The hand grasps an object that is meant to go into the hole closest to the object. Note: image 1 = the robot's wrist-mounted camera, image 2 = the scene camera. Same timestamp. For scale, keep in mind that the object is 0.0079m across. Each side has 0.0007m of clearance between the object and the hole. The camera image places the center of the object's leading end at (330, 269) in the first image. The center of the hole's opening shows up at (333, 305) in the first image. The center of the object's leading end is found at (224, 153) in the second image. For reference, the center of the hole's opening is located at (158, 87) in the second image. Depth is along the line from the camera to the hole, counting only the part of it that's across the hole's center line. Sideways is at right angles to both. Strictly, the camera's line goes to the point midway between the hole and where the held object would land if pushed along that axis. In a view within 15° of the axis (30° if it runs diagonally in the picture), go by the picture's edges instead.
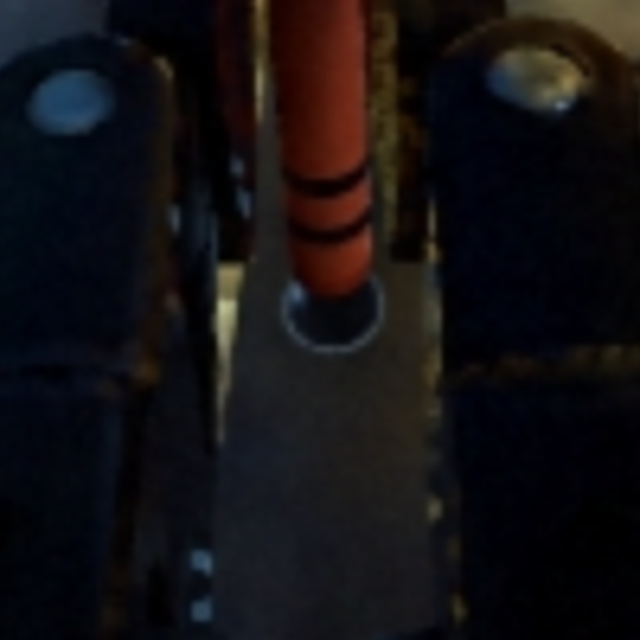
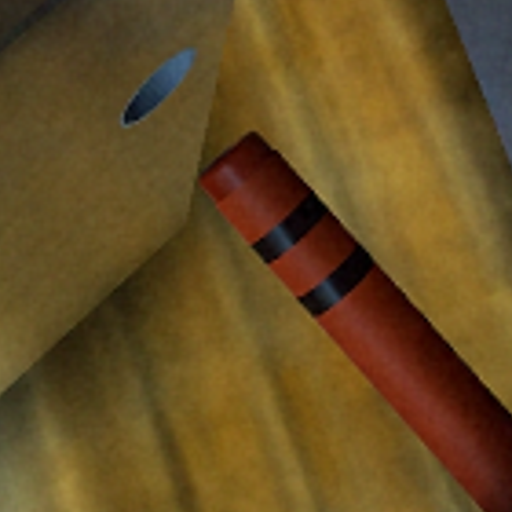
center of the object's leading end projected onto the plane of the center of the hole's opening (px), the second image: (156, 88)
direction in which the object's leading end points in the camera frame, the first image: [0.11, 0.74, 0.66]
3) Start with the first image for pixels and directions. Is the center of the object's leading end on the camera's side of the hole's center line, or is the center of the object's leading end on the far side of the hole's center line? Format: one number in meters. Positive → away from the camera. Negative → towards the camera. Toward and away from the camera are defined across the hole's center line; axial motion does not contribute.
-0.0002
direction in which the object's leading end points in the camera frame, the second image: [-0.66, -0.74, 0.11]
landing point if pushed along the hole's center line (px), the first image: (335, 307)
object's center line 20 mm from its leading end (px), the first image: (321, 121)
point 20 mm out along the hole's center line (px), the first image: (322, 217)
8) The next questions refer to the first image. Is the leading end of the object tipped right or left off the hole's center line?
left
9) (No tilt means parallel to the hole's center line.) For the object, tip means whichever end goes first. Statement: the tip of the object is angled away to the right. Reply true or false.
false
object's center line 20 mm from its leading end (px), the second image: (367, 315)
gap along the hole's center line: 0.0091 m
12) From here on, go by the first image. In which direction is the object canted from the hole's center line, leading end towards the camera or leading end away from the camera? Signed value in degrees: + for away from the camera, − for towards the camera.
-15
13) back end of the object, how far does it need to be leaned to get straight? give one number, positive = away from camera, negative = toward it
-15°
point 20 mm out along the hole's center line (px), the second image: (308, 233)
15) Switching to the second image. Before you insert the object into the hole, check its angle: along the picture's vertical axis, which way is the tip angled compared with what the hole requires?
Up
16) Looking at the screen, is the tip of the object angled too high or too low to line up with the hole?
Too high
